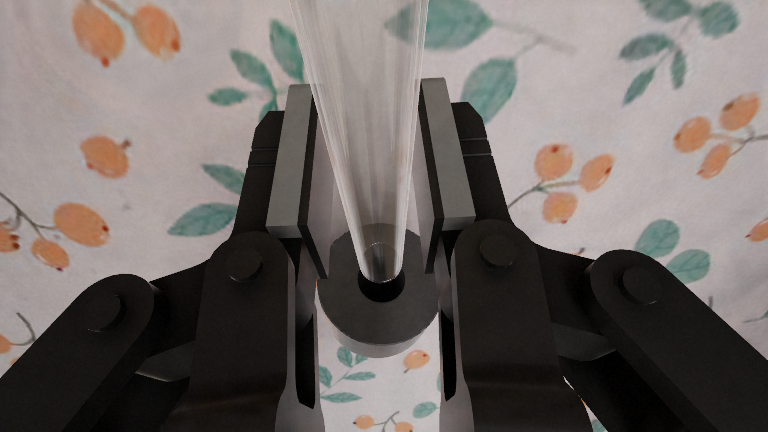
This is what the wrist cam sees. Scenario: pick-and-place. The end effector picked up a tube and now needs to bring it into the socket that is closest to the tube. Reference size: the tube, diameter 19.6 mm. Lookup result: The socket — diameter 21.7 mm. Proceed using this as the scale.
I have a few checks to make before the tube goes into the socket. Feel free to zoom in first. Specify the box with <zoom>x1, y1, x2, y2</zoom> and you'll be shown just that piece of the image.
<zoom>280, 140, 480, 340</zoom>
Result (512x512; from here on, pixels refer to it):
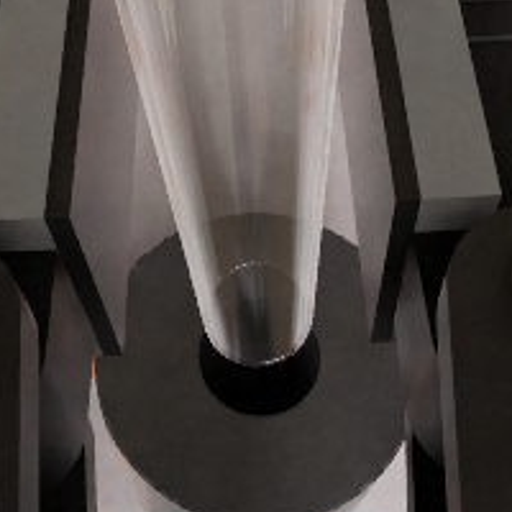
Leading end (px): x=257, y=313
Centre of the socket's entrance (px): x=259, y=355
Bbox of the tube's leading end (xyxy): [203, 261, 312, 367]
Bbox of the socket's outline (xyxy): [198, 298, 320, 416]
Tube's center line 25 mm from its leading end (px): x=253, y=266
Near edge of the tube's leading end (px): x=249, y=366
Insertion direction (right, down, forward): [-0.07, 0.48, 0.88]
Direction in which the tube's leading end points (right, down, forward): [0.02, 0.41, 0.91]
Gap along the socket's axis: 2 mm
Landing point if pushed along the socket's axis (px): x=257, y=316

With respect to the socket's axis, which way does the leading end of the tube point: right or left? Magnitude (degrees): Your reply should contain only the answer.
4° right

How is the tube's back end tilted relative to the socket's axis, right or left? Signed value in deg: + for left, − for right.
4

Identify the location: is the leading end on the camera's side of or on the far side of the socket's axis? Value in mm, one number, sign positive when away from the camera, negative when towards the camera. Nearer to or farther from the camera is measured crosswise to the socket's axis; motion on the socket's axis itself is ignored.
7

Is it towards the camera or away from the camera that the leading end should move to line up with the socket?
Towards

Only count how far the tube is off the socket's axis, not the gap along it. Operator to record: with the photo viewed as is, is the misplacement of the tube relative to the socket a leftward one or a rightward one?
Leftward

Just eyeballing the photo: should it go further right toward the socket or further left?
It should go further right.

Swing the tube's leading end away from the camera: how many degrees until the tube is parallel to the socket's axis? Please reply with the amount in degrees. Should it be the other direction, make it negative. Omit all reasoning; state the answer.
-5

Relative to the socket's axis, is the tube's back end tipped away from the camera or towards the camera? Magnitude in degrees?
5° towards
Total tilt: 7°
